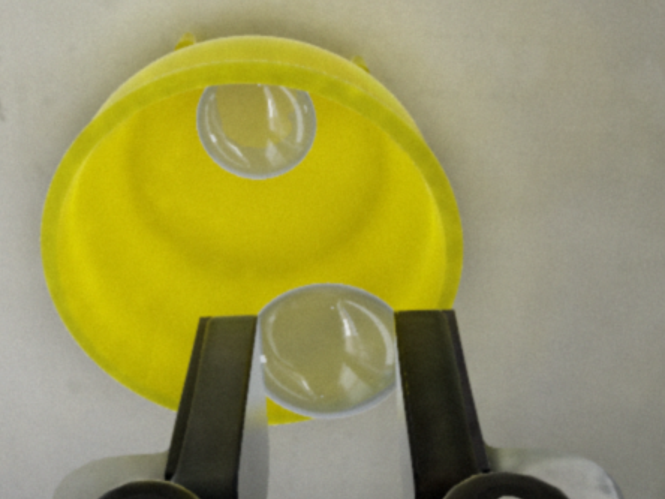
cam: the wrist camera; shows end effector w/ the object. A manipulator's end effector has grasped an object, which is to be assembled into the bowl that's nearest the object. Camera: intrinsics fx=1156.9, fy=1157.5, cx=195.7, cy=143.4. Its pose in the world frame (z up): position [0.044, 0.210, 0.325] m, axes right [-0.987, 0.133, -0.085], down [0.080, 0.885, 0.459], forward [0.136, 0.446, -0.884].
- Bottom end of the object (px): (326, 332)
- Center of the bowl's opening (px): (247, 262)
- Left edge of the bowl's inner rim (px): (54, 255)
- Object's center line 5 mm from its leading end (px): (327, 361)
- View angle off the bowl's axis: 33°
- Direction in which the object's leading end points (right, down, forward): [0.08, -0.56, 0.83]
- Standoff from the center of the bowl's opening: 16 mm
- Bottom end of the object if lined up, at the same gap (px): (241, 333)
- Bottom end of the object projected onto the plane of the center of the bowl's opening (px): (324, 261)
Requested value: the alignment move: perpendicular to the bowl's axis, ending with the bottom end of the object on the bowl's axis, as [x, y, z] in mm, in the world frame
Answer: [10.7, -0.7, 0.0]
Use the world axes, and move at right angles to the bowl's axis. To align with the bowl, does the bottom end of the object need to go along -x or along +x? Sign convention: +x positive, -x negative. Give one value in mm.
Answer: 11
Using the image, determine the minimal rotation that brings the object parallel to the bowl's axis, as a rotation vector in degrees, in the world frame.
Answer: [6, -1, 0]
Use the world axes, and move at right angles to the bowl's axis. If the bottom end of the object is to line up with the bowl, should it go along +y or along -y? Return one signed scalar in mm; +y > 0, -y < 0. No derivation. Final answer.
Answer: -1
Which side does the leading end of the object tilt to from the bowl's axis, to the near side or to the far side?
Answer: Near side
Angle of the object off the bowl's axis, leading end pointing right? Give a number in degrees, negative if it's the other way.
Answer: 0
